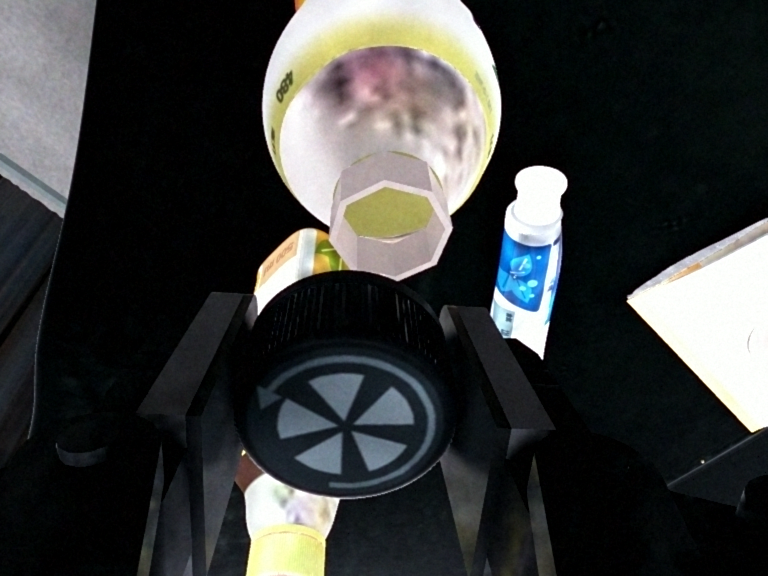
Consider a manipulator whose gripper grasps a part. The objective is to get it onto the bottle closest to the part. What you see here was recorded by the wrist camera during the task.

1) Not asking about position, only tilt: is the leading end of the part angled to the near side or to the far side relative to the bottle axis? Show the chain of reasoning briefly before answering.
If it were straight, the part would be seen about 47° from end-on
It's seen about 37° from end-on
Its back end leans 47 - 37 = 10° to the near side, so its leading end points to the far side
Answer: Far side
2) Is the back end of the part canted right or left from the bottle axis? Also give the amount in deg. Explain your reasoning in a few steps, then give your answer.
Leading end at (348, 355)
10 mm back along its center line: (346, 396)
If it were straight, that would be at (346, 404)
The difference has a component of 0.4 px right
At about 6.79 px/mm, that's 0.4 / 6.79 = 0.1 mm
Its back end leans asin(0.1 / 10) = 1° that way, so its leading end points left
Answer: Right, 1 degree
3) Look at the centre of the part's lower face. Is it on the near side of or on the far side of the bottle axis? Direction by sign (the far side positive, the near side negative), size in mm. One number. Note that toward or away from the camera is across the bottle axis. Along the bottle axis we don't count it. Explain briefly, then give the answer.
Leading end at (348, 355), bottle at (390, 234)
Gap along the axis ≈ 35.2 mm
Pushed straight on, it lands at (351, 231)
Its miss has a component of 4.1 px to the near side
Scale that way ≈ 3.96 px/mm
Offset = 4.1 / 3.96 = 1.0 mm
Answer: -1.0
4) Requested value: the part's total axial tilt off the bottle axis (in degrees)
10 degrees
